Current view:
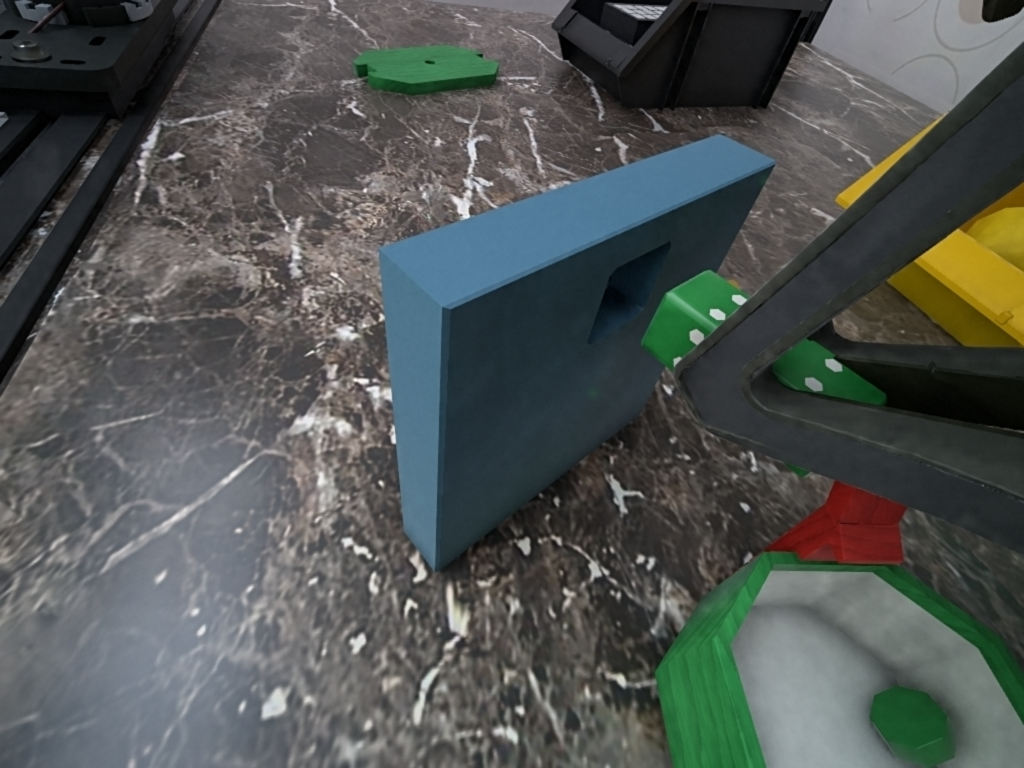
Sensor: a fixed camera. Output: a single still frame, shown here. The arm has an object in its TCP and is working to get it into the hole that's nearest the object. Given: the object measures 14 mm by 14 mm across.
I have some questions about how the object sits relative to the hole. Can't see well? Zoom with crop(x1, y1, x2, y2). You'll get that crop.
crop(510, 140, 760, 390)
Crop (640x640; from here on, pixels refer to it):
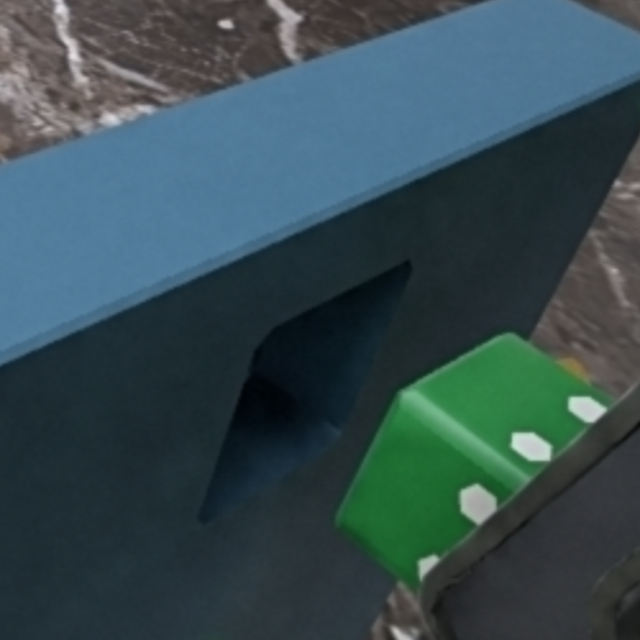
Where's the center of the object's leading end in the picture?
(415, 427)
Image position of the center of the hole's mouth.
(303, 396)
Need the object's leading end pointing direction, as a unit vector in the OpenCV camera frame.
[-0.64, -0.65, 0.41]
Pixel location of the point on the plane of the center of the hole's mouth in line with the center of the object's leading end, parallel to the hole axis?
(320, 362)
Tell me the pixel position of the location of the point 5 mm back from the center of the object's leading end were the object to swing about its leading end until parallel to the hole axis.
(470, 465)
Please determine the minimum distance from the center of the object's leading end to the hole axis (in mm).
3.2
